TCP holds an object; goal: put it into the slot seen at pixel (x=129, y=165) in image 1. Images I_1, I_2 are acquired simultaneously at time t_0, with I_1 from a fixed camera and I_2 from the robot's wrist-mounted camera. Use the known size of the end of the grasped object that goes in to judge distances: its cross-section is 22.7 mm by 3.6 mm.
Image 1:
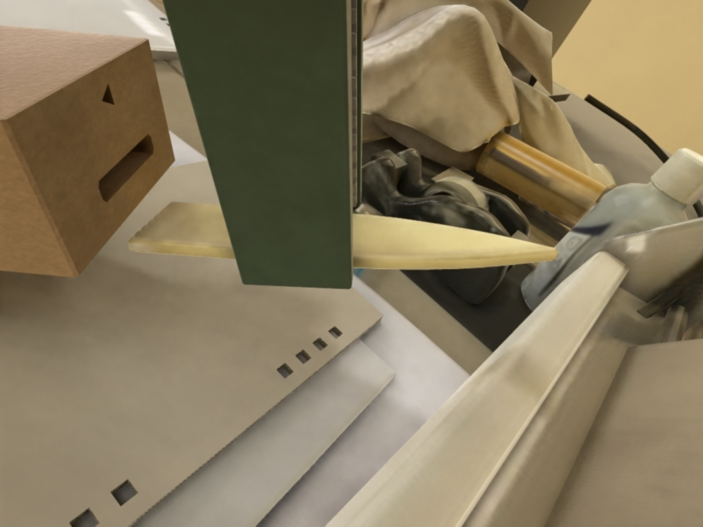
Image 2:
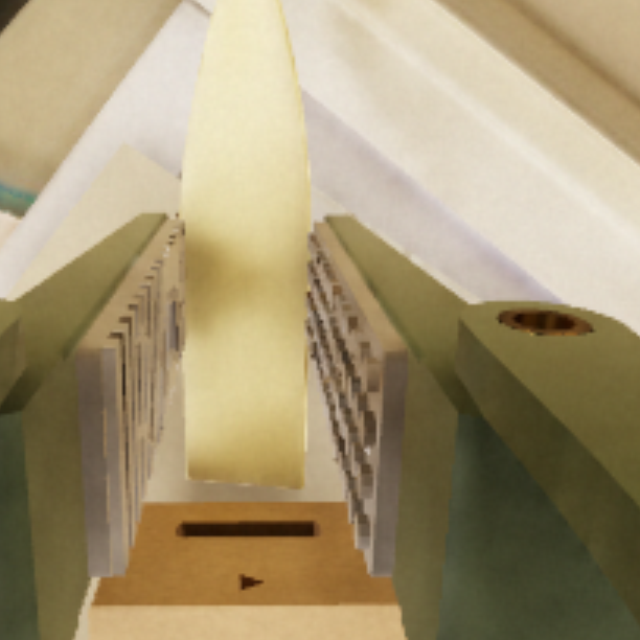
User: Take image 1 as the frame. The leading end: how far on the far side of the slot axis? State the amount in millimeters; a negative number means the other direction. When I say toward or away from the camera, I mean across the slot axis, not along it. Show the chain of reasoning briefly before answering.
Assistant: Image 1: leading end at [150, 224], slot at [129, 165]
Image 2: leading end at [245, 482], slot at [248, 529]
Let g be the gap along the axis, d the offset away from image 1's camera, and s the offset downward in image 1
s ≈ 13.1 mm
In image 1 it looks 4.7 mm out along the axis: 0.88 g + 0.48 d - 0.03 s = 4.7
In image 2 it looks -0.7 mm across the axis (right is positive): -0.83 d + 0.56 s = -0.7
Solving: g = 0.5 mm, d = 9.7 mm
So: 9.7

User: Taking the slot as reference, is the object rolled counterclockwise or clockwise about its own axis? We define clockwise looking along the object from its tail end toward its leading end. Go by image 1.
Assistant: clockwise

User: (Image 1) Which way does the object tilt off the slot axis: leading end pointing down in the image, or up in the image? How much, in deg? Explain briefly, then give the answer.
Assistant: Leading end at [150, 224]
50 mm back along its center line: [352, 238]
If it were straight, that would be at [352, 243]
The difference has a component of 4.8 px up in the image
At about 4.09 px/mm, that's 4.8 / 4.09 = 1.2 mm
Its tail end leans asin(1.2 / 50) = 1° that way, so its leading end points down in the image
So: 1° down

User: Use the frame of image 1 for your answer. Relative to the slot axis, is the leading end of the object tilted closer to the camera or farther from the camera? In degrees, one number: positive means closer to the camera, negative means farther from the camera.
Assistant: -1

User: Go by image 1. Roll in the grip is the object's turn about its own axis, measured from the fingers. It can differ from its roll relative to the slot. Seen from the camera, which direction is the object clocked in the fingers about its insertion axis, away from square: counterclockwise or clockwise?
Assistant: clockwise

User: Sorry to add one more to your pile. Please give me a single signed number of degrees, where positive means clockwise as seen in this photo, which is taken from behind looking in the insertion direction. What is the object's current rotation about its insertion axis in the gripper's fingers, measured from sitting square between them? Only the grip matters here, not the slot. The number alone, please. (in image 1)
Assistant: 10
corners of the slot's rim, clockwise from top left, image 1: [96, 182], [149, 132], [154, 151], [104, 204]
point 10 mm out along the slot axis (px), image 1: [173, 169]
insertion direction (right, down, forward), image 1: [-1.00, -0.09, 0.01]
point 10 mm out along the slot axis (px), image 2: [249, 473]
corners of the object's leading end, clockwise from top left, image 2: [189, 474], [305, 482], [303, 491], [185, 482]
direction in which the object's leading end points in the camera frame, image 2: [-0.01, 0.98, 0.22]
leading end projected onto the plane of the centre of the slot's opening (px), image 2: [245, 485]
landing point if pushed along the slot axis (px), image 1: [148, 224]

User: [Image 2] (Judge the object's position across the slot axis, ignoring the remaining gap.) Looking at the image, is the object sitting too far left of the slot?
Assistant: Yes
